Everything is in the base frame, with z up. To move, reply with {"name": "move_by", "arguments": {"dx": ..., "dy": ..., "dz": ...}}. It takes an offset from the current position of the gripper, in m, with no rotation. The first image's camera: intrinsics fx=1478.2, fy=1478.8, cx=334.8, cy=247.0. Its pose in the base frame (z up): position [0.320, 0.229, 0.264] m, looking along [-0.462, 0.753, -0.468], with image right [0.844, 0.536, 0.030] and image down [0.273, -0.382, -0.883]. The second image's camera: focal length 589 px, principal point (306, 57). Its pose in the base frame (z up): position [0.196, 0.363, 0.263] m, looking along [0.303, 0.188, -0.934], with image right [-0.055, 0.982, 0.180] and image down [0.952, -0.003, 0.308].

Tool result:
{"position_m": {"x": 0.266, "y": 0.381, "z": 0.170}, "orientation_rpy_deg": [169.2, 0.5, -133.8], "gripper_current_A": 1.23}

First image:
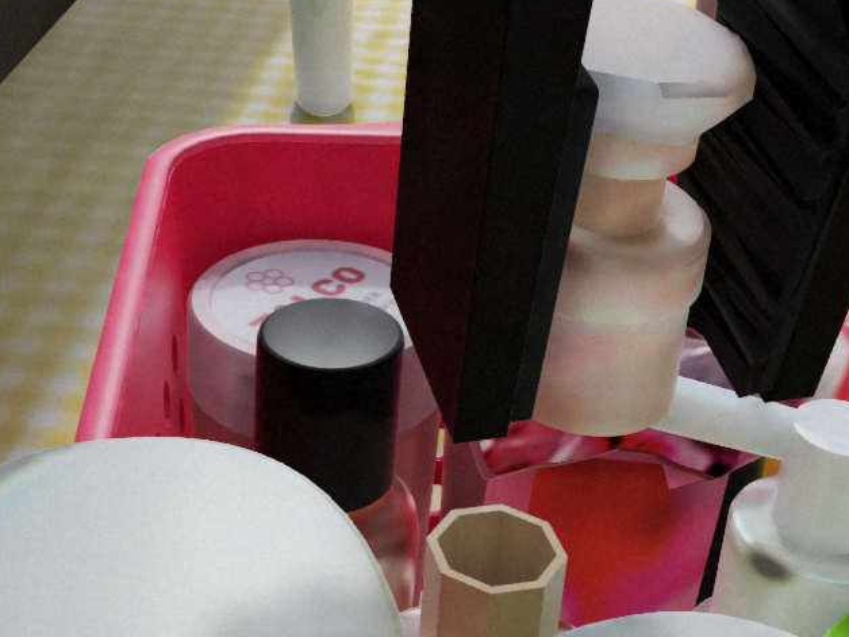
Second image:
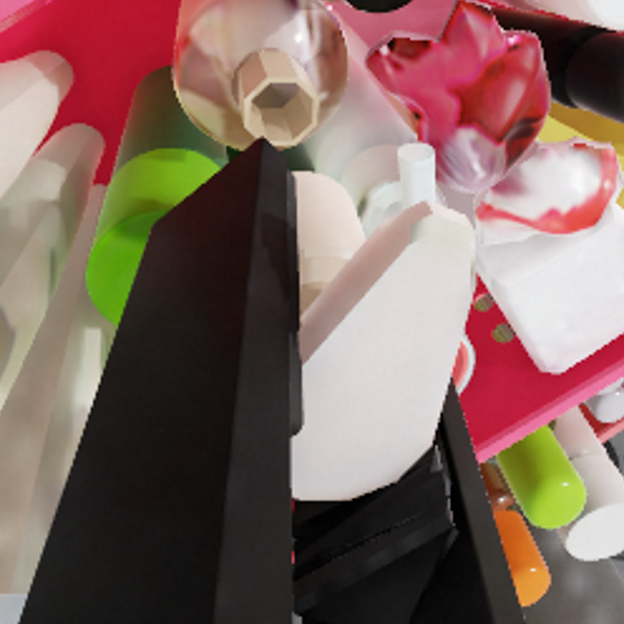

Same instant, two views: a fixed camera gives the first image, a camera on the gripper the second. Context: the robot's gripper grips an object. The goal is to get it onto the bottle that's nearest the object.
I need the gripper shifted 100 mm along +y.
{"name": "move_by", "arguments": {"dx": 0.000, "dy": 0.100, "dz": 0.000}}

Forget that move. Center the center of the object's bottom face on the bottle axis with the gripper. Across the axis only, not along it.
{"name": "move_by", "arguments": {"dx": -0.010, "dy": 0.001, "dz": 0.000}}
